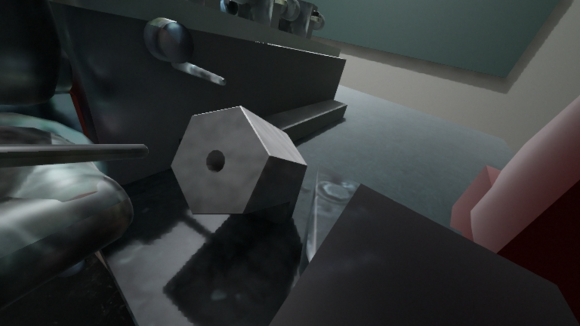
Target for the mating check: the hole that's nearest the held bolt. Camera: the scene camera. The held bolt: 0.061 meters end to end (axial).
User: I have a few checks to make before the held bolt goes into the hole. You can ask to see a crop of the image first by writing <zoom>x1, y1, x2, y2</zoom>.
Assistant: <zoom>0, 10, 310, 320</zoom>
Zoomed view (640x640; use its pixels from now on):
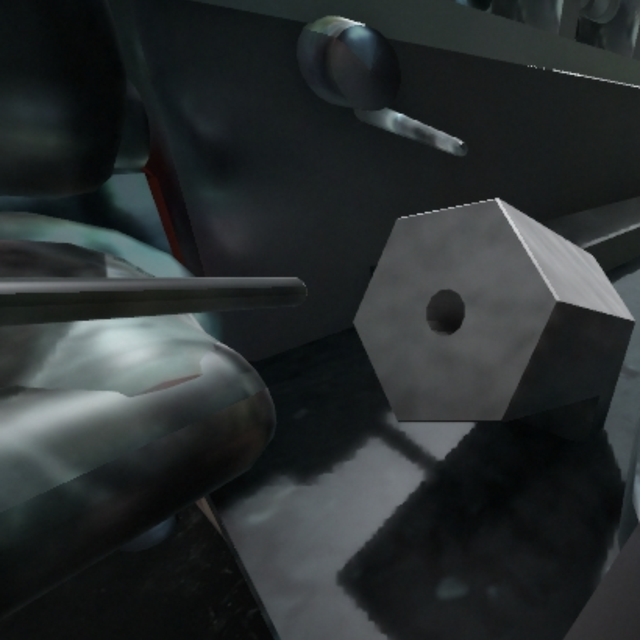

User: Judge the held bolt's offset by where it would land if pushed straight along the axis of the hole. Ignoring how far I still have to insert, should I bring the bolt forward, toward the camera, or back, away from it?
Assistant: I should bring it forward.

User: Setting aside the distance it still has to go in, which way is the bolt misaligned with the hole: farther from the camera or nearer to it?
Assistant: Farther

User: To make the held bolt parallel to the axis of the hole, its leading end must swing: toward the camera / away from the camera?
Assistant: Toward

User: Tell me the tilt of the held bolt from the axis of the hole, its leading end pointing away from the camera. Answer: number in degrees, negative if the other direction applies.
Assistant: 4
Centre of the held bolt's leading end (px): (298, 291)
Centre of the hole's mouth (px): (445, 312)
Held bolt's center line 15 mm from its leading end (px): (174, 296)
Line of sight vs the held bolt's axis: 52°
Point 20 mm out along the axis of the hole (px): (347, 299)
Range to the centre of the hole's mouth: 8.3 cm
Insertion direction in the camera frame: [0.34, 0.08, 0.94]
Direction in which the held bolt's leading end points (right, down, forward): [0.28, -0.09, 0.95]
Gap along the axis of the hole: 19.0 mm
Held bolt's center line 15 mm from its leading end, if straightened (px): (169, 274)
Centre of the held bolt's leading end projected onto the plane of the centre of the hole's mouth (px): (398, 304)
